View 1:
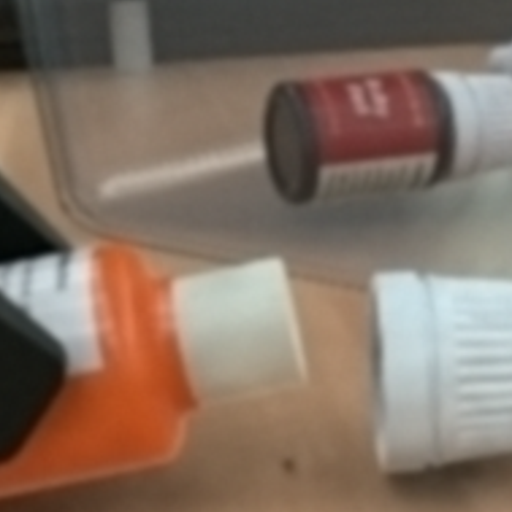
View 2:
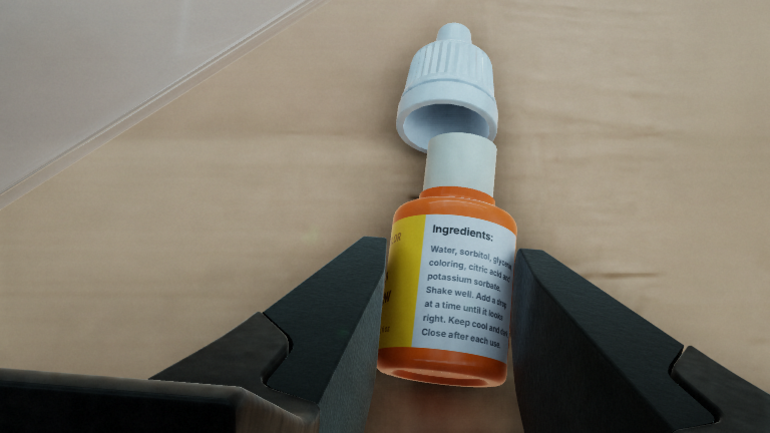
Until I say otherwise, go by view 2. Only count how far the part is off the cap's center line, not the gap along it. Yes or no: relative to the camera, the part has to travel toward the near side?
No

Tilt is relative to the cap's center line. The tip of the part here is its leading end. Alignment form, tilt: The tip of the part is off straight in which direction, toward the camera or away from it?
The tip is off straight by 10° toward the camera.

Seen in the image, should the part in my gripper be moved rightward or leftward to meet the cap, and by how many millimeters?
Leftward, 3 mm

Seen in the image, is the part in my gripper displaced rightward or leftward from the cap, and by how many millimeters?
Rightward, 3 mm
